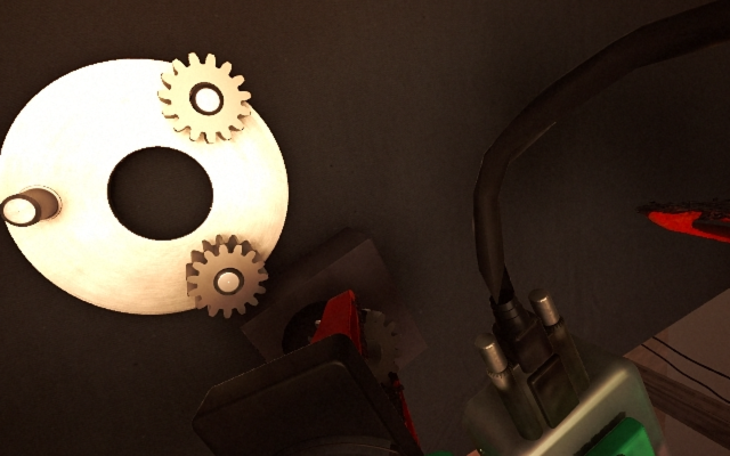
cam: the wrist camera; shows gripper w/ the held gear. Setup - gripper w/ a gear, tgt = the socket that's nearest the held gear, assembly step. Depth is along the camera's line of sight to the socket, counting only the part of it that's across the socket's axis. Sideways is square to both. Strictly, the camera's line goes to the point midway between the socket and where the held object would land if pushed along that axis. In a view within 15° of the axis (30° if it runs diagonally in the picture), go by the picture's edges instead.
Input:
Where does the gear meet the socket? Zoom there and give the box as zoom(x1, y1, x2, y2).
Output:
zoom(240, 200, 440, 400)
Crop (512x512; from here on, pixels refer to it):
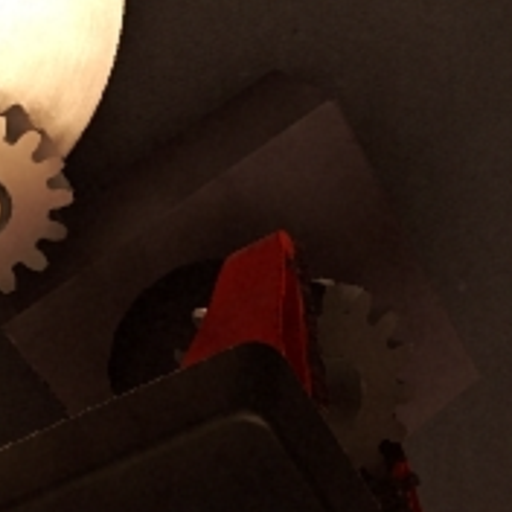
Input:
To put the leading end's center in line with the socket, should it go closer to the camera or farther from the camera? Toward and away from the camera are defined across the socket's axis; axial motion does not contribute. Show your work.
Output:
Leading end at [260, 371], socket at [206, 351]
Gap along the axis ≈ 29.2 mm
Pushed straight in, it lands at [215, 314]
Its miss has a component of 23.3 px closer to the camera
Scale that way ≈ 3.66 px/mm
Offset = 23.3 / 3.66 = 6.4 mm
Answer: Farther
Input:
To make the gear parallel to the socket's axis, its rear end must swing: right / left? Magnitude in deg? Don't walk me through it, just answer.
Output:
16° left
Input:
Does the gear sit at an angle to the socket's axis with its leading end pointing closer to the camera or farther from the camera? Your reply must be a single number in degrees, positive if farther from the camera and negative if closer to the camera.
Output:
+5
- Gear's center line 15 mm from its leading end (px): [301, 386]
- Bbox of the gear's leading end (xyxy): [169, 269, 341, 476]
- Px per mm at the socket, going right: 4.4
